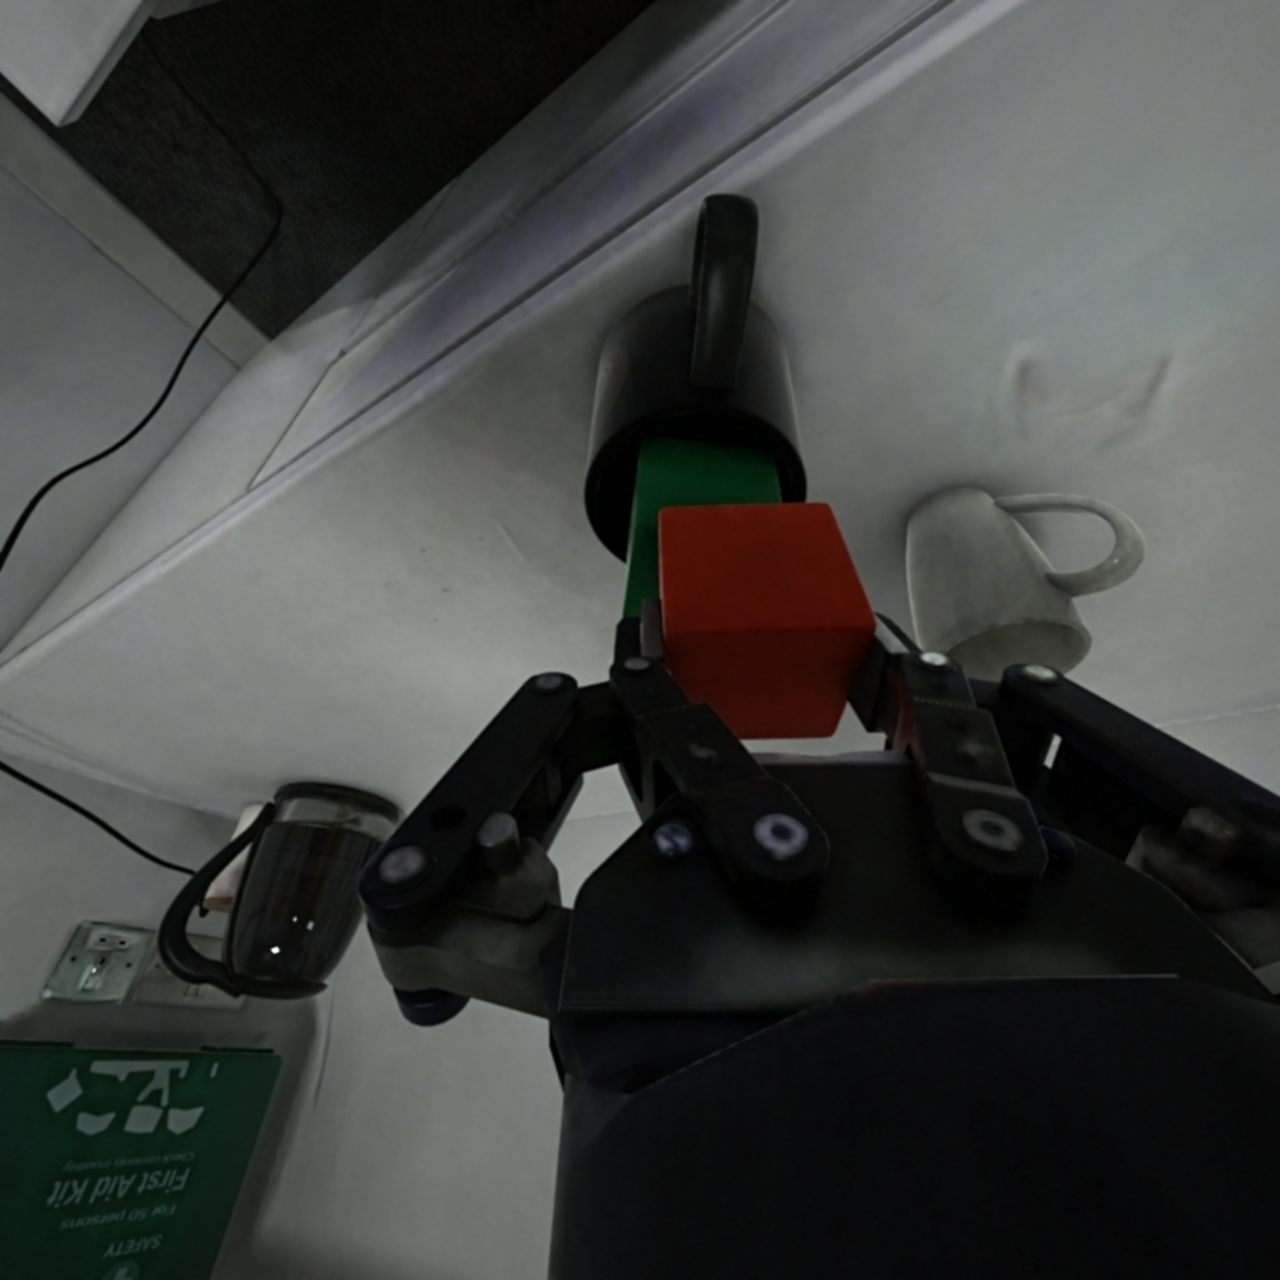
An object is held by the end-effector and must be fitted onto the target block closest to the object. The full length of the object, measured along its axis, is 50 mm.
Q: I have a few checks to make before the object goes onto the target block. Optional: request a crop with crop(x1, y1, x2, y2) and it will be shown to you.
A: crop(570, 340, 1080, 850)
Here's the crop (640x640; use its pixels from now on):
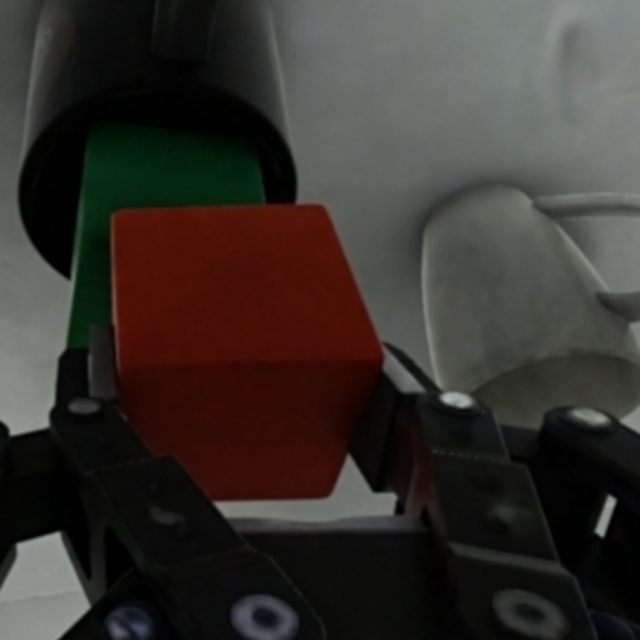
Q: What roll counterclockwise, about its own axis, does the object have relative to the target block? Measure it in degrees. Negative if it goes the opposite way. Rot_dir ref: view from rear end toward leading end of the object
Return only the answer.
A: 9
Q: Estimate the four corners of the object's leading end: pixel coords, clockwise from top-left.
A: (111, 208), (326, 201), (289, 348), (113, 353)
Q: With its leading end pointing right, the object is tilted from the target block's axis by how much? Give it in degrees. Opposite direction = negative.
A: -4
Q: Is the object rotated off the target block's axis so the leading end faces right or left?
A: left
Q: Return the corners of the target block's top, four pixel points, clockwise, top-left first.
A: (80, 236), (276, 258), (224, 371), (64, 355)
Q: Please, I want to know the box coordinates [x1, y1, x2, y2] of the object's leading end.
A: [111, 201, 326, 353]
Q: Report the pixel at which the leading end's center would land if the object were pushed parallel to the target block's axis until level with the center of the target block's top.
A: (208, 273)
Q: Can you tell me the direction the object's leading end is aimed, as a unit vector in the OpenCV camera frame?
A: [0.00, -0.74, 0.67]
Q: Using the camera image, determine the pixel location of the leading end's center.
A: (208, 285)
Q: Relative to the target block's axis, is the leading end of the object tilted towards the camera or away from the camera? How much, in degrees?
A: away, 6 degrees
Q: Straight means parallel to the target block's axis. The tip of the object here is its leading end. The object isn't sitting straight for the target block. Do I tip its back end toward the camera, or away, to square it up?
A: Away
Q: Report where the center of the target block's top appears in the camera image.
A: (160, 311)
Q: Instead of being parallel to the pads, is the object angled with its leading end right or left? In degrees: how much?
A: left, 1 degree
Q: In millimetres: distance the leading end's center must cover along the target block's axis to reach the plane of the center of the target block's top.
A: 4.3 mm
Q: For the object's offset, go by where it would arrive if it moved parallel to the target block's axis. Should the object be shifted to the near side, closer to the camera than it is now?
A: No
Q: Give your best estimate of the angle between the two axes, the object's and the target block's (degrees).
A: 7 degrees
